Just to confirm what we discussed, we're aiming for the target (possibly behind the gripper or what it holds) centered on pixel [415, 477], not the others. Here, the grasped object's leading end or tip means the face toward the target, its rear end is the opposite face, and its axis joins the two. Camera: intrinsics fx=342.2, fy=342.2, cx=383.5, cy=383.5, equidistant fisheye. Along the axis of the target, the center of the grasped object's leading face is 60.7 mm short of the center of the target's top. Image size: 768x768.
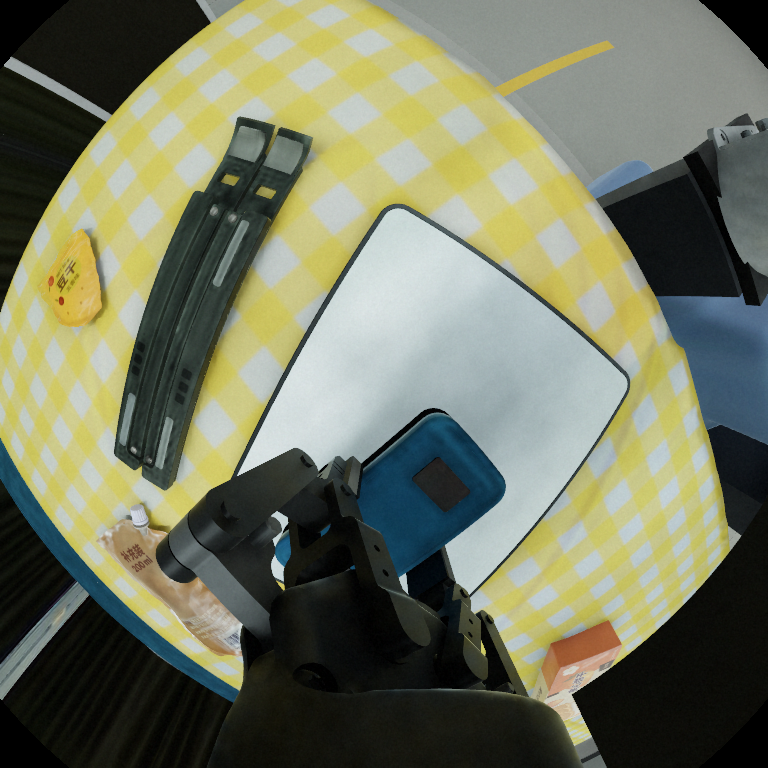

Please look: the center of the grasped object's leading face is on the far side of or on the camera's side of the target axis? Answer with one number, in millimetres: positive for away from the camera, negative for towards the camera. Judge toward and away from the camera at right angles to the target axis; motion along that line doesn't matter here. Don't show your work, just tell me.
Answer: -16.4
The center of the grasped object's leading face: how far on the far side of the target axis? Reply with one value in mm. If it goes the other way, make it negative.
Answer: -16.4
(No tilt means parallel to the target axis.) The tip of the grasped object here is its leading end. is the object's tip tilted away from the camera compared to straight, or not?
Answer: yes
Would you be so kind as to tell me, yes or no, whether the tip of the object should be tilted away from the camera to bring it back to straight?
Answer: No
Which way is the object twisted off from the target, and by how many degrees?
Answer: Clockwise, 17°
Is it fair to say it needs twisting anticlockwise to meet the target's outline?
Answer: Yes
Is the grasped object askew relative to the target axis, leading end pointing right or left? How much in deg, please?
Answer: 1° left
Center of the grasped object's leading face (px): [385, 507]
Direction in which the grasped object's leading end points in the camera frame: [-0.02, -0.13, 0.99]
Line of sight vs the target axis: 28°
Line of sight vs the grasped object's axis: 28°
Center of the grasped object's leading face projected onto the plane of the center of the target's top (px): [384, 460]
